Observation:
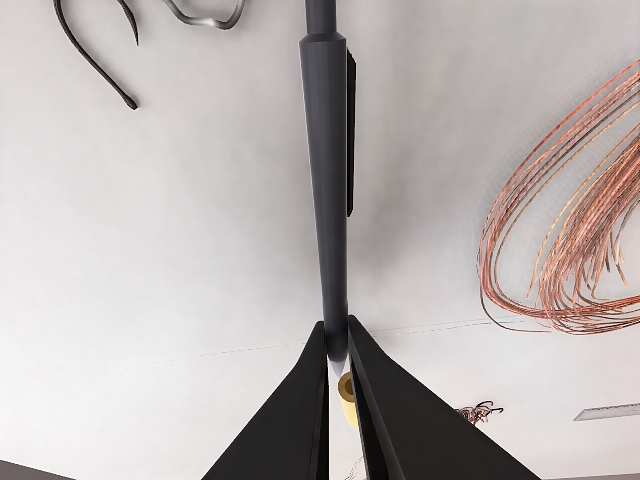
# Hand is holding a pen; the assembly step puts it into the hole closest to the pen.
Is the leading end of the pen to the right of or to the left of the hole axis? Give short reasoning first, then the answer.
Leading end at (338, 378), hole at (352, 386)
Gap along the axis ≈ 14.8 mm
Pushed straight in, it lands at (341, 390)
Its miss has a component of 11.4 px left
Scale that way ≈ 1.93 px/mm
Offset = 11.4 / 1.93 = 5.9 mm
Answer: Left
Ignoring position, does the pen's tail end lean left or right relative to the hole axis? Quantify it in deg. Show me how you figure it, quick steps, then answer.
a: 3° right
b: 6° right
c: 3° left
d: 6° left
Leading end at (338, 378)
50 mm back along its center line: (336, 317)
If it were straight, that would be at (323, 320)
The difference has a component of 13.2 px right
At about 2.75 px/mm, that's 13.2 / 2.75 = 4.8 mm
Its tail end leans asin(4.8 / 50) = 6° that way, so its leading end points left
Answer: b
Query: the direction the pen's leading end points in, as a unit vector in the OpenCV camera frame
[0.06, 0.77, 0.64]
